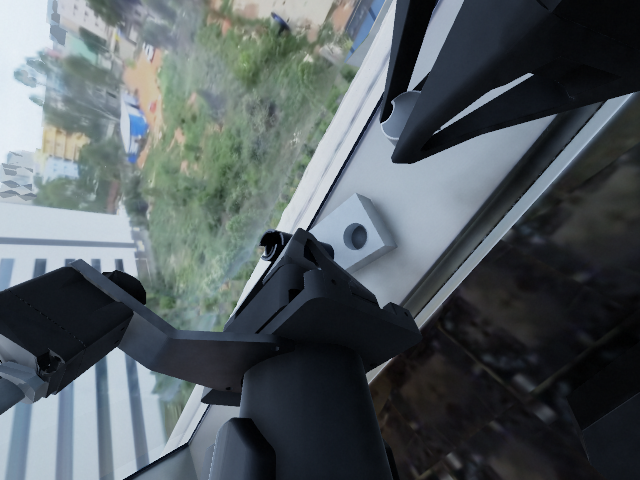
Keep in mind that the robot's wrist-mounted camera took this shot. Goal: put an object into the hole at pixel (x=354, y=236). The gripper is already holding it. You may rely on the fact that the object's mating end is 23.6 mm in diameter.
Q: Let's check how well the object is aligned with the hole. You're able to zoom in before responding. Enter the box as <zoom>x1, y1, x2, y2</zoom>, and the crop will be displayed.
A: <zoom>260, 160, 410, 310</zoom>
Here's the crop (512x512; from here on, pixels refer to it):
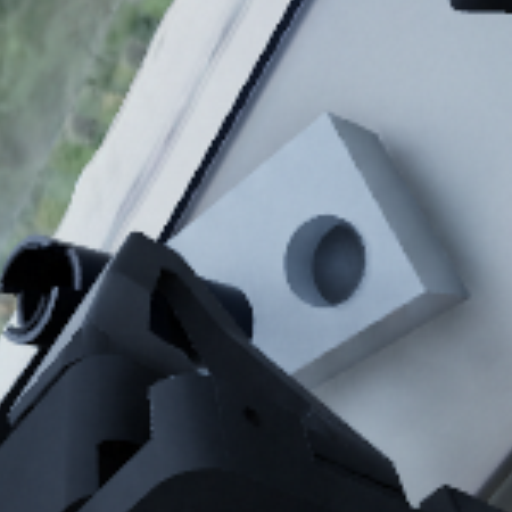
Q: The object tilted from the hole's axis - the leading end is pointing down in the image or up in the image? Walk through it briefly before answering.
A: Leading end at [222, 328]
50 mm back along its center line: [67, 297]
If it were straight, that would be at [79, 325]
The difference has a component of 26.7 px up in the image
At about 4.6 px/mm, that's 26.7 / 4.6 = 5.8 mm
Its back end leans asin(5.8 / 50) = 7° that way, so its leading end points down in the image
Final answer: down
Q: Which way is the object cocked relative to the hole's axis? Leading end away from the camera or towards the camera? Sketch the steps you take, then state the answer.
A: Leading end at [222, 328]
50 mm back along its center line: [67, 297]
If it were straight, that would be at [79, 325]
The difference has a component of 17.5 px away from the camera
At about 3.08 px/mm, that's 17.5 / 3.08 = 5.7 mm
Its back end leans asin(5.7 / 50) = 7° that way, so its leading end points towards the camera
Final answer: towards
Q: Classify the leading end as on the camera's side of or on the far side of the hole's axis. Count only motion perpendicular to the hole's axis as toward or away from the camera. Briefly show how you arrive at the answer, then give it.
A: Leading end at [222, 328], hole at [323, 261]
Gap along the axis ≈ 13.9 mm
Pushed straight in, it lands at [252, 329]
Its miss has a component of 65.1 px away from the camera
Scale that way ≈ 3.11 px/mm
Offset = 65.1 / 3.11 = 20.9 mm
Final answer: far side
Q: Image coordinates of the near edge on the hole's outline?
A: [366, 263]
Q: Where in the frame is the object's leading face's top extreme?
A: [229, 285]
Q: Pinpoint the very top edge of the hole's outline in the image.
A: [327, 214]
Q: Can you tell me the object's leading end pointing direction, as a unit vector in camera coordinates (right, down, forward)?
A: [0.70, 0.19, 0.69]
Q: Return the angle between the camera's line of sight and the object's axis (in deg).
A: 44
